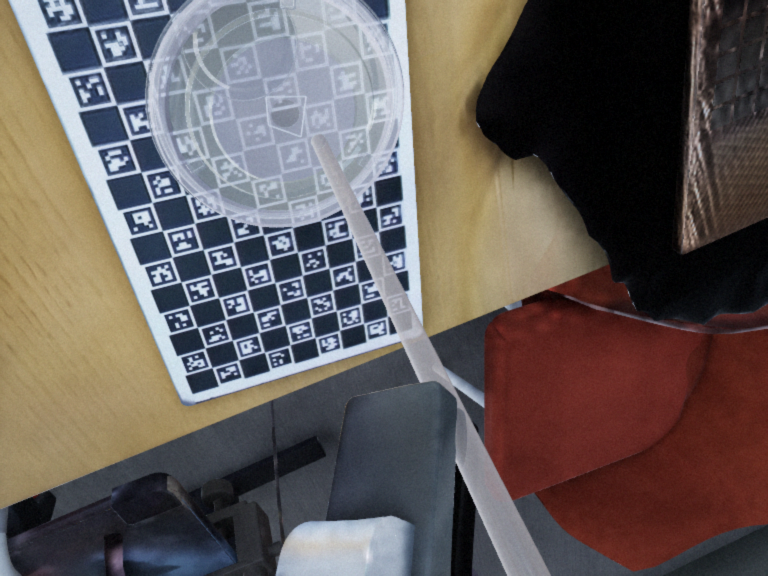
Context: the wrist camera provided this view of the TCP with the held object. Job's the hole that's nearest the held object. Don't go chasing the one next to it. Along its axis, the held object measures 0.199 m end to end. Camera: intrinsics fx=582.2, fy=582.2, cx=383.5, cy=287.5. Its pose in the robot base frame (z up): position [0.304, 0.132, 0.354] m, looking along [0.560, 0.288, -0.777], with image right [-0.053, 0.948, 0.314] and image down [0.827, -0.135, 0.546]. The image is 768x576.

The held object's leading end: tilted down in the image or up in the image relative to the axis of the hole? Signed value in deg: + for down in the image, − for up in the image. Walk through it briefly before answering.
Leading end at (318, 141)
50 mm back along its center line: (346, 199)
If it were straight, that would be at (354, 196)
The difference has a component of 1.5 px down in the image
At about 2.87 px/mm, that's 1.5 / 2.87 = 0.5 mm
Its back end leans asin(0.5 / 50) = 1° that way, so its leading end points up in the image
Final answer: -1

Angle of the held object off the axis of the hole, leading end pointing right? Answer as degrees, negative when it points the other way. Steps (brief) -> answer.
Leading end at (318, 141)
50 mm back along its center line: (346, 199)
If it were straight, that would be at (354, 196)
The difference has a component of 7.9 px left
At about 3.08 px/mm, that's 7.9 / 3.08 = 2.6 mm
Its back end leans asin(2.6 / 50) = 3° that way, so its leading end points right
Final answer: 3

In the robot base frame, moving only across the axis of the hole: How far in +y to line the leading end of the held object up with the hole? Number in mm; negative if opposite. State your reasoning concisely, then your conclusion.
Move right ≈ -7.9 mm, along [-0.06, 1.00, 0.00]
Move down in the image ≈ -6.5 mm, along [1.00, 0.06, 0.00]
y: -7.9 × 1.0 + -6.5 × 0.06 = -8.3 mm
Final answer: -8.3

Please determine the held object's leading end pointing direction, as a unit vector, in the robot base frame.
[-0.01, 0.05, -1.00]

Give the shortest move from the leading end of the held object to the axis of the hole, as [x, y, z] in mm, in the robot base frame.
[-6.0, -8.3, 0.0]

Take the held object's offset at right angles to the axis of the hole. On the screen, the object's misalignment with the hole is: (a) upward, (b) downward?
(b) downward

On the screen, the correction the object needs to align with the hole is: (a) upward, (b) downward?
(a) upward

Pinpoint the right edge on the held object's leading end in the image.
(326, 140)

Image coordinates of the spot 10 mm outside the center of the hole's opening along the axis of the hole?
(294, 122)

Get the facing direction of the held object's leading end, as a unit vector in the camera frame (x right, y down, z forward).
[-0.26, -0.56, 0.78]

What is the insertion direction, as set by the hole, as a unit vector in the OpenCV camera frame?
[-0.31, -0.55, 0.78]

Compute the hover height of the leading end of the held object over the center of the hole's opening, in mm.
14.6 mm

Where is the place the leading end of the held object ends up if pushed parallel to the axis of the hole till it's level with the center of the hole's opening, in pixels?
(310, 128)
